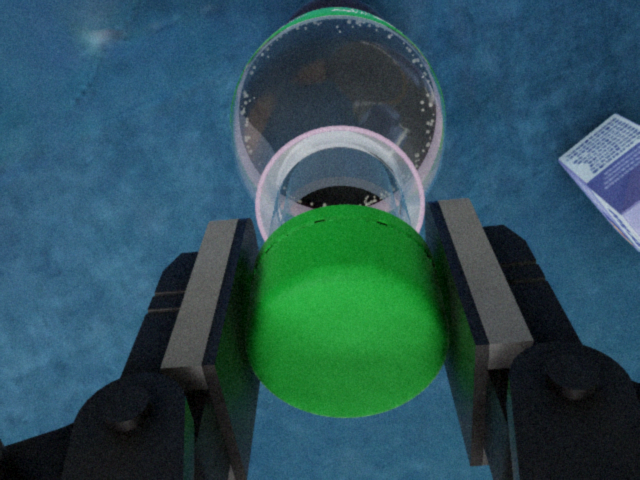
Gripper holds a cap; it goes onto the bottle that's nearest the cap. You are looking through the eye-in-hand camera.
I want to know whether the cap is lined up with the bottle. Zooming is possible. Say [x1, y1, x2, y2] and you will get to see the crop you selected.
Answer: [200, 70, 510, 380]
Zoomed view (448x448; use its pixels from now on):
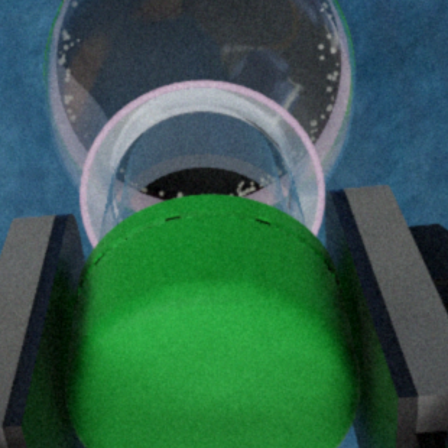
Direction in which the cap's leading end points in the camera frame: [0.01, -0.55, 0.83]
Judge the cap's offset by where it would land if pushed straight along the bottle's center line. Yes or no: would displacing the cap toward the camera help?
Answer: Yes
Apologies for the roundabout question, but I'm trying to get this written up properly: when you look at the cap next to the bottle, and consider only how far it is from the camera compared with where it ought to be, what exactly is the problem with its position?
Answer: It's too far from the camera
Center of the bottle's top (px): (203,254)
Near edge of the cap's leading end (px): (205,193)
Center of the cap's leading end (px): (208,307)
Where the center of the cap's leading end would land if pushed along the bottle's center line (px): (207,291)
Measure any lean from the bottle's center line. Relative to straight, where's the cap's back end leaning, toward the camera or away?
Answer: It's leaning away from the camera.
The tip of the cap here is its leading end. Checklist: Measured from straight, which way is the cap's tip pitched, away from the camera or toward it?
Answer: The tip is pitched 9° toward the camera.
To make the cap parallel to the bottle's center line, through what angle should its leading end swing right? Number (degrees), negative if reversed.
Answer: 0
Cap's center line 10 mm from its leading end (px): (210,365)
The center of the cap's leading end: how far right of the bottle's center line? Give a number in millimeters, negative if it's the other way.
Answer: 0
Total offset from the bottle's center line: 5 mm
